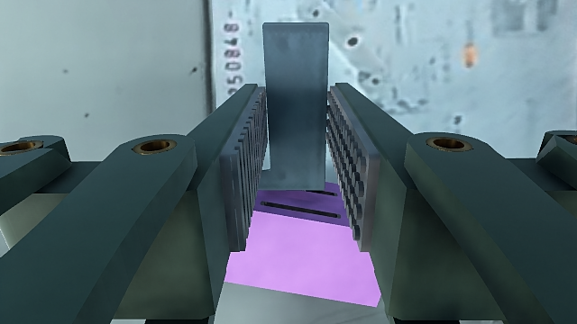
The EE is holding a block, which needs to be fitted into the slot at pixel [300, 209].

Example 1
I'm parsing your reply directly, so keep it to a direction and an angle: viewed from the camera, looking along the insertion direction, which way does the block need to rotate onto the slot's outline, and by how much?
clockwise 3°

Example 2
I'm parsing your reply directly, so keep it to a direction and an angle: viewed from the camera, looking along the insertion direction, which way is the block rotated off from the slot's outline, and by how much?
counterclockwise 3°

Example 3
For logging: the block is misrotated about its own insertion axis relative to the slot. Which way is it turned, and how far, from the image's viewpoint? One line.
counterclockwise 3 degrees

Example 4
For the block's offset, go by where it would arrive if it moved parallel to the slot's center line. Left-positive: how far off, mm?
5.7 mm

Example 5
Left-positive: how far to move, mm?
-5.7 mm

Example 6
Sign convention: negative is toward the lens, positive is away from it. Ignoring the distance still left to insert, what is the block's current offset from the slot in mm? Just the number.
6.9

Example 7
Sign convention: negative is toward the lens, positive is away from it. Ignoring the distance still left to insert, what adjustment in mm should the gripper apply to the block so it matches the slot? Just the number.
-6.9

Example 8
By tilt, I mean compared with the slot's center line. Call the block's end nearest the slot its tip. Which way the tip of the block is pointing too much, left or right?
It points too much to the right.
